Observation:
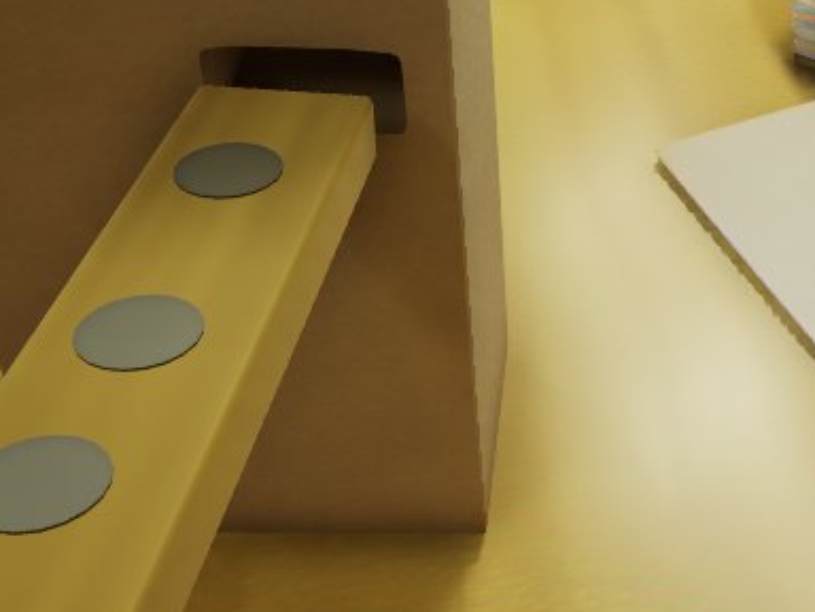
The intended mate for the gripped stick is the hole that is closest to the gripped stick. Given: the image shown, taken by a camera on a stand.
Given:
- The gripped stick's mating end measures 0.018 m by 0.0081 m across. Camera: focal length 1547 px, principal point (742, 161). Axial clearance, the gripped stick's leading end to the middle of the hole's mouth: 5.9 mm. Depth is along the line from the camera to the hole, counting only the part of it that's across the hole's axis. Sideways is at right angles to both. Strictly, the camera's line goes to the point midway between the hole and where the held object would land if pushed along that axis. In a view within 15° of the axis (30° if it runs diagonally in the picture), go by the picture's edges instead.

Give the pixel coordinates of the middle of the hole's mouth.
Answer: (304, 90)
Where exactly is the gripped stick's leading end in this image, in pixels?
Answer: (289, 120)
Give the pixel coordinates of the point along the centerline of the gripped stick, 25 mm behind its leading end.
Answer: (216, 255)
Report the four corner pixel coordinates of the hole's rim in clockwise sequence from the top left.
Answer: (196, 44), (400, 50), (408, 134), (212, 129)
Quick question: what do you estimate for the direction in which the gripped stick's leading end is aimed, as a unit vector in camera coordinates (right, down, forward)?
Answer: [0.01, -0.50, 0.86]
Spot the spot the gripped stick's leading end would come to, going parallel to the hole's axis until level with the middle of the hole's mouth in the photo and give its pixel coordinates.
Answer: (300, 87)
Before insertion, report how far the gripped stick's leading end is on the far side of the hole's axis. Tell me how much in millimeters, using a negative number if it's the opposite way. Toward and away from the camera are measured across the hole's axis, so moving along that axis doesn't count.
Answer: -0.3
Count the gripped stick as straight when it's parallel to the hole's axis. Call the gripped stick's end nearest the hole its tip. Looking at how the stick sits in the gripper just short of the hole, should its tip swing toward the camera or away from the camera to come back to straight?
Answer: Its tip should swing 6° toward the camera.
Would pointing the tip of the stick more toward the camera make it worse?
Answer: No
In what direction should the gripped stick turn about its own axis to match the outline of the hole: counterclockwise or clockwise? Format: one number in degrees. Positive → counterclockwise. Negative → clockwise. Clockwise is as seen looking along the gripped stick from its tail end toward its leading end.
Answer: 1
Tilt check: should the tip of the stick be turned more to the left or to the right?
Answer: left
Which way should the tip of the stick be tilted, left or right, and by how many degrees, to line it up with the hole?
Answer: Left, 6 degrees
